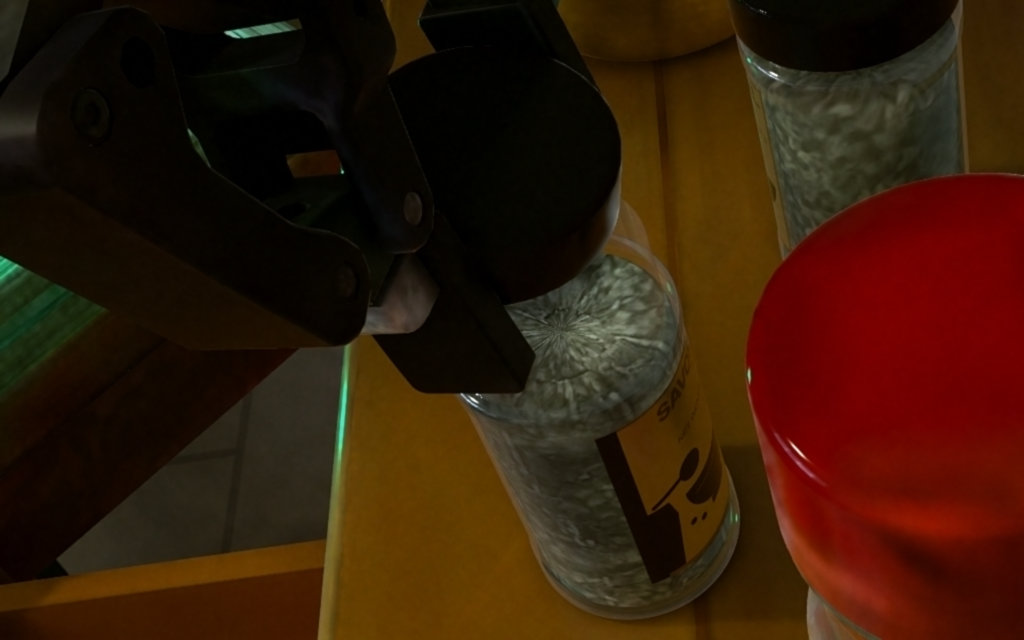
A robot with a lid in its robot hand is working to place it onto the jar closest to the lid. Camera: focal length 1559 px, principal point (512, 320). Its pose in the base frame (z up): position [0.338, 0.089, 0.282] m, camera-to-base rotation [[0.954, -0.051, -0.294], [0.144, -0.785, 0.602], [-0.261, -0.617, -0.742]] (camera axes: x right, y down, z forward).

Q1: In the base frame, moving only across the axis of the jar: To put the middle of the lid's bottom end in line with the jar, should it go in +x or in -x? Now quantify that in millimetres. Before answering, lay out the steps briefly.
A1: Move right ≈ 3.6 mm, along [0.91, 0.41, 0.00]
Move away from the camera ≈ -3.0 mm, along [-0.41, 0.91, 0.00]
x: 3.6 × 0.91 + -3.0 × -0.41 = 4.5 mm
=> +x, 4.5 mm
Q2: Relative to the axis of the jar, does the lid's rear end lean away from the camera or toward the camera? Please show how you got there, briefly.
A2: Leading end at (483, 196)
10 mm back along its center line: (481, 156)
If it were straight, that would be at (466, 153)
The difference has a component of 6.7 px toward the camera
At about 4.2 px/mm, that's 6.7 / 4.2 = 1.6 mm
Its rear end leans asin(1.6 / 10) = 9° that way, so its leading end points away from the camera
=> Toward
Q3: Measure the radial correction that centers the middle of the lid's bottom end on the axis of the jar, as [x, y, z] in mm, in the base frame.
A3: [4.6, -1.3, 0.0]
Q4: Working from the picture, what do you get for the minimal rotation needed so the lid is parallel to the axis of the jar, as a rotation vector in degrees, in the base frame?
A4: [-4, -14, 0]
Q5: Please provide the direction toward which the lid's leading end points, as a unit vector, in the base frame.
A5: [-0.25, 0.06, -0.97]
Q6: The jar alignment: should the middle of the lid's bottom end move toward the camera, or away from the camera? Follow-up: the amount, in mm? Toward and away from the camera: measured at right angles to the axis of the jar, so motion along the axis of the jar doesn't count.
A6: Toward, 3.0 mm
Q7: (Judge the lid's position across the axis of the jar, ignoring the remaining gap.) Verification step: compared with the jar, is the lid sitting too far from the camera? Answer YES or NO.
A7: YES
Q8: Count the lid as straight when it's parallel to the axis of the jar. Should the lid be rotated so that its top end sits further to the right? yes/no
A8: no
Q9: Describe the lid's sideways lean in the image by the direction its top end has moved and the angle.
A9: Right, 12°
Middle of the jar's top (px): (555, 318)
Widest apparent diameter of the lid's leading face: 272 px
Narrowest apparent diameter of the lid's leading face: 212 px
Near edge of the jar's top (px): (592, 409)
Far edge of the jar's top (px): (522, 237)
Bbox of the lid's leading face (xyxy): [348, 95, 619, 307]
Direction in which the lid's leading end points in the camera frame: [0.02, 0.56, 0.83]
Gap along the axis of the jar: 31.3 mm
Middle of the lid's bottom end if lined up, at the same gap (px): (509, 199)
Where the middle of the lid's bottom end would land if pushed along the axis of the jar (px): (531, 314)
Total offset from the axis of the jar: 4.7 mm
